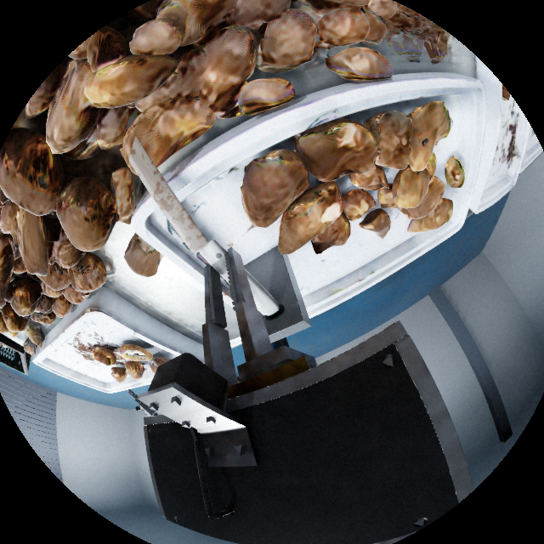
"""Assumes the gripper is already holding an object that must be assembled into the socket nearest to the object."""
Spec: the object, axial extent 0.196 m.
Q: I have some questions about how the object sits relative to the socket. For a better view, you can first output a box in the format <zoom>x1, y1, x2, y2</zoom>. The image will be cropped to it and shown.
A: <zoom>210, 250, 310, 350</zoom>
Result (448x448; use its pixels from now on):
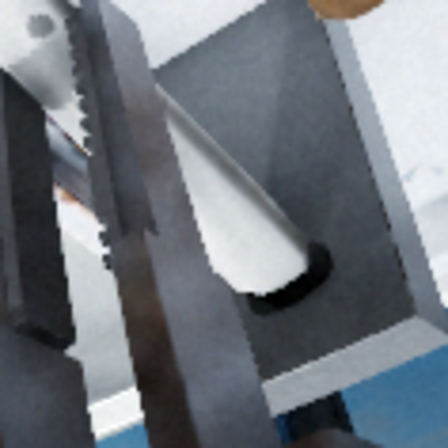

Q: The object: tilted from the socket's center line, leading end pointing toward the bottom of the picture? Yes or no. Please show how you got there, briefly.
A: Leading end at (285, 277)
50 mm back along its center line: (148, 142)
If it were straight, that would be at (147, 197)
The difference has a component of 48.0 px toward the top of the picture
At about 5.23 px/mm, that's 48.0 / 5.23 = 9.2 mm
Its rear end leans asin(9.2 / 50) = 11° that way, so its leading end points toward the bottom of the picture
Answer: yes

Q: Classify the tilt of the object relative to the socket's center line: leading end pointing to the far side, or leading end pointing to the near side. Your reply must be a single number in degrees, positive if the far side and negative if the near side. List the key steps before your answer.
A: If it were straight, the object would be seen about 36° from end-on
It's seen about 48° from end-on
Its rear end leans 48 - 36 = 12° to the far side, so its leading end points to the near side
Answer: -12

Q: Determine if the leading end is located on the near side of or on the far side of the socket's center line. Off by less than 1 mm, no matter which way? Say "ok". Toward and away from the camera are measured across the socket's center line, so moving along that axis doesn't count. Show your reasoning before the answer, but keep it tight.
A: Leading end at (285, 277), socket at (288, 279)
Gap along the axis ≈ 1.6 mm
Pushed straight in, it lands at (288, 279)
Its miss has a component of 0.2 px to the near side
Scale that way ≈ 3.54 px/mm
Offset = 0.2 / 3.54 = 0.1 mm
Answer: ok
